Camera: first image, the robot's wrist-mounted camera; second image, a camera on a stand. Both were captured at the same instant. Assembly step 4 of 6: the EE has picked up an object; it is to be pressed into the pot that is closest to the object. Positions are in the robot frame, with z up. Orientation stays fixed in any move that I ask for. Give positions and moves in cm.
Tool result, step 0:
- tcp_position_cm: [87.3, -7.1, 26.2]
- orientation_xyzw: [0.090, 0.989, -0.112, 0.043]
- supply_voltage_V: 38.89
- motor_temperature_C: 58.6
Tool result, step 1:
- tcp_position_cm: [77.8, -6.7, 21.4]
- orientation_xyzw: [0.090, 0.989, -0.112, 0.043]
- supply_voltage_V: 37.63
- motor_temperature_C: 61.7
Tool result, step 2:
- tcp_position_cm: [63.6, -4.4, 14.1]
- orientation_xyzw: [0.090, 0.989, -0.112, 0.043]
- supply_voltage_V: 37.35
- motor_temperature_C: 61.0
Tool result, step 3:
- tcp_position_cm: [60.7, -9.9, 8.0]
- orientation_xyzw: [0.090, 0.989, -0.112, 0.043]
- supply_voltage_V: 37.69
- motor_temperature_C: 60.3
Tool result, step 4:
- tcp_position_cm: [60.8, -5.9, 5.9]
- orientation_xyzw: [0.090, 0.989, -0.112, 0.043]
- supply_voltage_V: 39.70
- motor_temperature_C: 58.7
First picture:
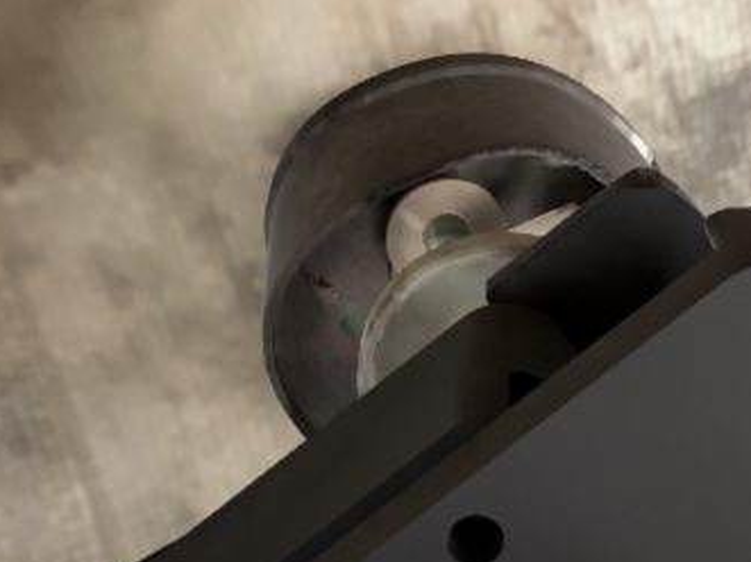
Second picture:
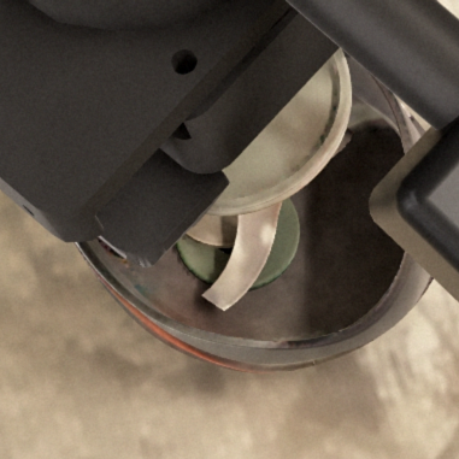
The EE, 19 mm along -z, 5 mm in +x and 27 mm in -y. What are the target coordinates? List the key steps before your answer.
Now at [60.8, -5.9, 5.9]
Move by [0.5, -2.7, -1.9]
x: 60.8 + 0.5 = 61.3
y: -5.9 - 2.7 = -8.6
z: 5.9 - 1.9 = 4.0
=> [61.3, -8.6, 4.0]
